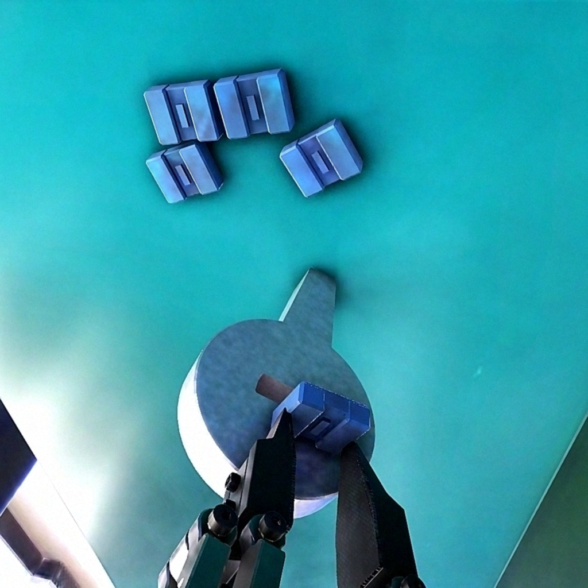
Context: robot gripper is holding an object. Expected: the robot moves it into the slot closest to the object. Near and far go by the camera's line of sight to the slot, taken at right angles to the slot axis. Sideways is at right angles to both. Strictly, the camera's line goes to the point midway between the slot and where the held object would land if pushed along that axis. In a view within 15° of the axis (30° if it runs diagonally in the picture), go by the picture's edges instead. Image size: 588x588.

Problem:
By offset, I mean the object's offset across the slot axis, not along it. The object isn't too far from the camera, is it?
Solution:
No, it isn't.
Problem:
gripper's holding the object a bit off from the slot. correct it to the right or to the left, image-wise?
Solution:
to the left
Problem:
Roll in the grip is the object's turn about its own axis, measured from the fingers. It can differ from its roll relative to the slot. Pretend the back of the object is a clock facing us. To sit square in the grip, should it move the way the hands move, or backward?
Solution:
It should move the way the hands move, 7°.
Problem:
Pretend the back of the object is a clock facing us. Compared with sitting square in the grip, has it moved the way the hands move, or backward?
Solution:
It has moved backward, 7°.
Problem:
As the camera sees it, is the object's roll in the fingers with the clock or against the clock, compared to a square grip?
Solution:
against the clock
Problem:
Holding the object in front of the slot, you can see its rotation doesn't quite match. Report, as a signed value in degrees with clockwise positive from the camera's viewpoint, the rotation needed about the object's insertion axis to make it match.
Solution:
+7 degrees
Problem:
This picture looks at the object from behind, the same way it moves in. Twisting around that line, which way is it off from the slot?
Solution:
Counterclockwise.
